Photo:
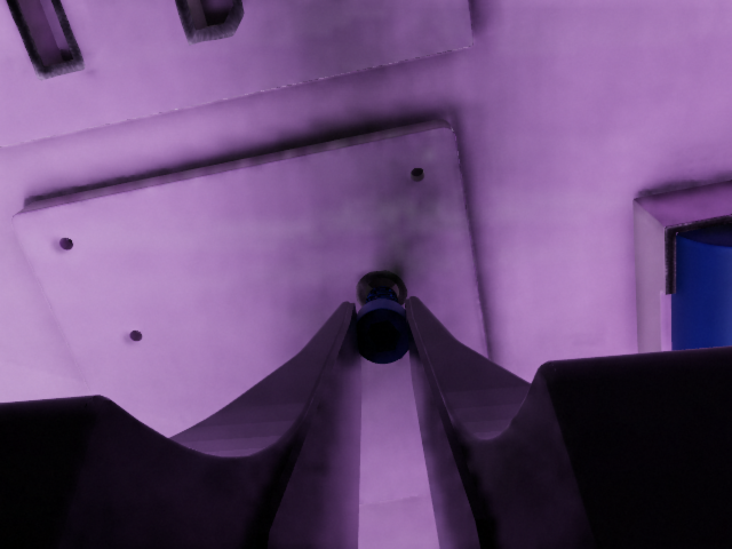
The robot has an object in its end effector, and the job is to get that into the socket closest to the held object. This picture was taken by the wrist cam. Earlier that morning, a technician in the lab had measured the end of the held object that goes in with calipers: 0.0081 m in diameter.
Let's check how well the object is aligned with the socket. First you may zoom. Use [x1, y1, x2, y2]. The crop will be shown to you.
[320, 250, 450, 380]
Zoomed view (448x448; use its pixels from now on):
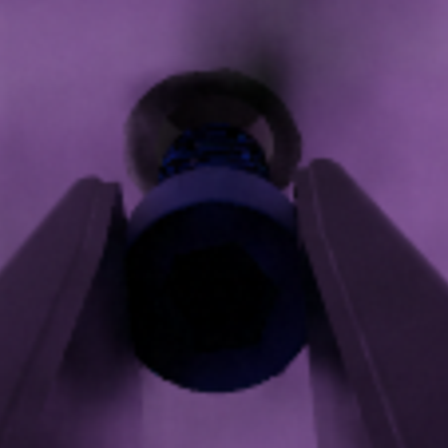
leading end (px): (214, 174)
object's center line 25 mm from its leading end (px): (215, 282)
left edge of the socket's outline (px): (155, 149)
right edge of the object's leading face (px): (270, 173)
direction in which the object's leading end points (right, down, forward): [0.02, -0.23, 0.97]
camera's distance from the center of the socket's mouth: 16.9 cm
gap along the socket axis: 3.8 mm
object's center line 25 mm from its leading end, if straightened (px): (220, 356)
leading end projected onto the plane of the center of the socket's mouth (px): (214, 151)

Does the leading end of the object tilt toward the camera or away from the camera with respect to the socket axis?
away

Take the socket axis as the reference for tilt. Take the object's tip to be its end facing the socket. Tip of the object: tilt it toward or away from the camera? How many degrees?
Toward, 12°

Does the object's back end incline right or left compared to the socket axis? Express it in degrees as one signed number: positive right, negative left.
0
